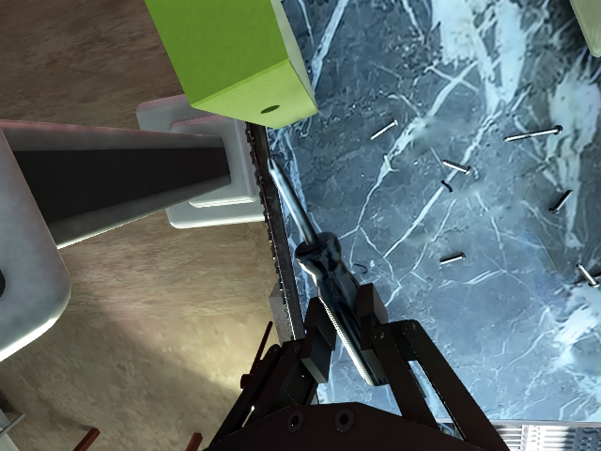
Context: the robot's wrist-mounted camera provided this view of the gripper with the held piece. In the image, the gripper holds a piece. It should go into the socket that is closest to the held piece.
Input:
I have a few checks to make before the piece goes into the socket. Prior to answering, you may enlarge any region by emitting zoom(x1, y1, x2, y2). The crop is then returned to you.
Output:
zoom(200, 80, 350, 230)
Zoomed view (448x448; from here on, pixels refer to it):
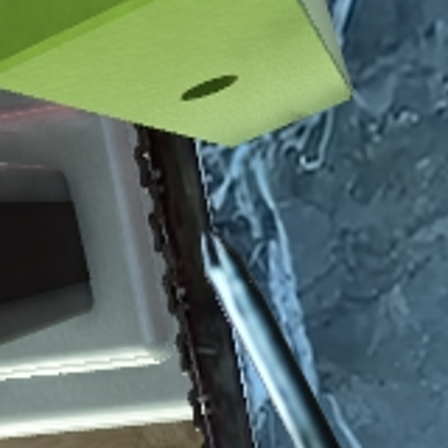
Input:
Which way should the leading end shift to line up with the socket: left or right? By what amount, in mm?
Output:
right, 7.0 mm
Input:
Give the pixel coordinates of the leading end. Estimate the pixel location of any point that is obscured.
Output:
[205, 229]
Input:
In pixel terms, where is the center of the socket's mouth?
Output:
[209, 87]
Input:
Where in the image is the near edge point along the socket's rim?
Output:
[207, 80]
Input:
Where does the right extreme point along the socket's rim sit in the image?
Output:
[238, 77]
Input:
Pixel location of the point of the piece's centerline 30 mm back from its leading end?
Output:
[306, 422]
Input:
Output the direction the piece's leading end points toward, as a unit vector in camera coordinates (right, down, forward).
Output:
[-0.45, -0.86, -0.24]
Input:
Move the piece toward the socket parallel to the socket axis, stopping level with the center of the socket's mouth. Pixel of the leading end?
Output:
[157, 102]
